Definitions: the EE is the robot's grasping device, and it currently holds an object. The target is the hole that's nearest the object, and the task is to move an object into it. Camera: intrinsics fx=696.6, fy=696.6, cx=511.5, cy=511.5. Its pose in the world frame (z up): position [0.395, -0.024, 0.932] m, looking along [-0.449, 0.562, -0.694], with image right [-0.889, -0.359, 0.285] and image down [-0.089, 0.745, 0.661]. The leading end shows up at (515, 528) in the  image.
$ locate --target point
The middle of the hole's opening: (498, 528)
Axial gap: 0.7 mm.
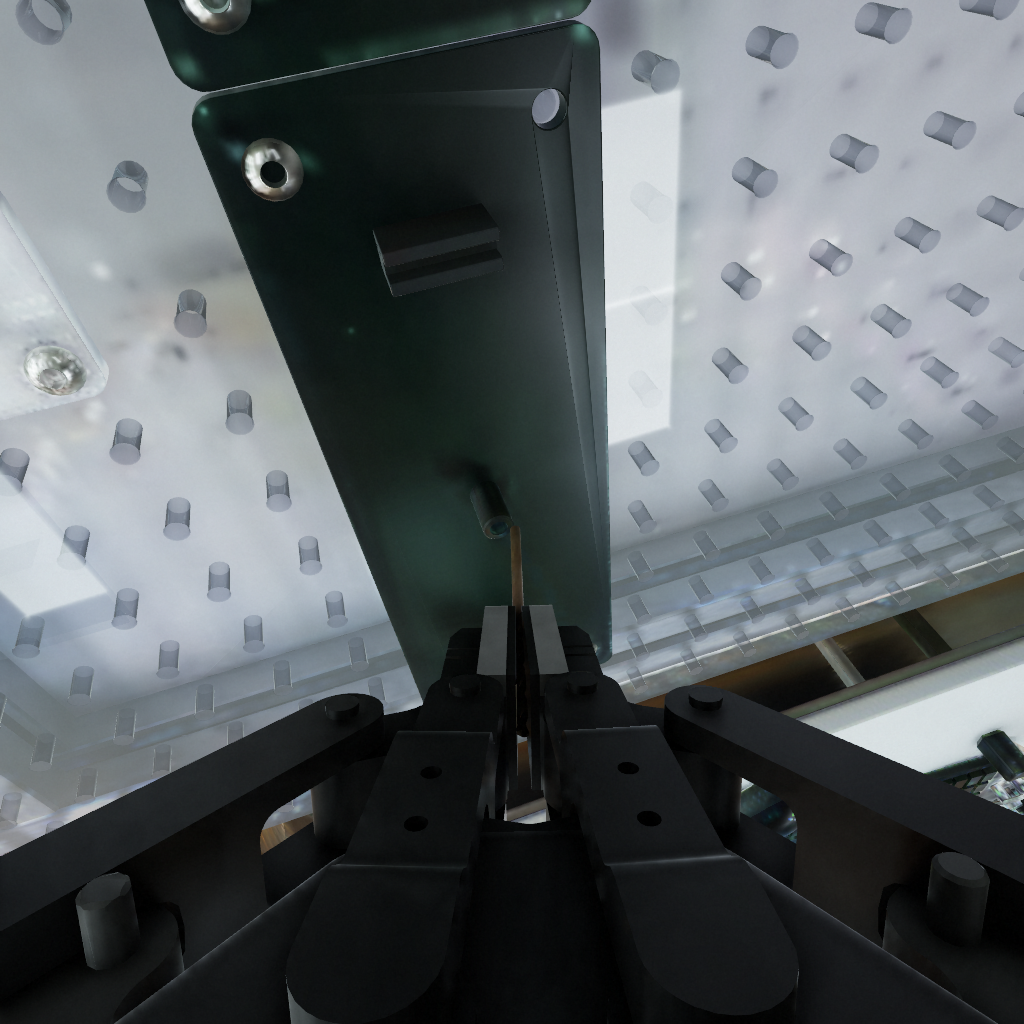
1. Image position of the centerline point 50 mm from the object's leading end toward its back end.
(521, 692)
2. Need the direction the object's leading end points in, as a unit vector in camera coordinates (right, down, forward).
[-0.02, -0.62, 0.78]
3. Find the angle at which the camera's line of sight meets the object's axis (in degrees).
40°
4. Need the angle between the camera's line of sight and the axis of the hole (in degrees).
47°
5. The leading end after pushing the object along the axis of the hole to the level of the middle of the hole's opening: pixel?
(514, 526)
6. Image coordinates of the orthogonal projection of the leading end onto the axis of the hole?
(499, 530)
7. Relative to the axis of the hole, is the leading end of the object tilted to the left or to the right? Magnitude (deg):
right, 13°
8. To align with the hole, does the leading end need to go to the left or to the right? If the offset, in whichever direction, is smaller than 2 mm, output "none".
left
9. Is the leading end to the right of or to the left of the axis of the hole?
right
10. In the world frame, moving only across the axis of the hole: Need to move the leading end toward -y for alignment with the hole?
no
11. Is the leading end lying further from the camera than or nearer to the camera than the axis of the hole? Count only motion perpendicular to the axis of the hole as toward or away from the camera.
further
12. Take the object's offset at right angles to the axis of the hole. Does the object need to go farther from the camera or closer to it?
Closer to the camera, by 1.6 mm.
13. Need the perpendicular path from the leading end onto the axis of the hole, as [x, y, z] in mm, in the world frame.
[4.0, 1.0, 0.0]
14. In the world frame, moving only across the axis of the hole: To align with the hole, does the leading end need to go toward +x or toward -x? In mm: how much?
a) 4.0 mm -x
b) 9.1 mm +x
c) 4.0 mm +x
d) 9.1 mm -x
c
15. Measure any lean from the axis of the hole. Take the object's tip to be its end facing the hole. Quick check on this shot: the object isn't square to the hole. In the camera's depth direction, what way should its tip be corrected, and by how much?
Toward the camera, 9°
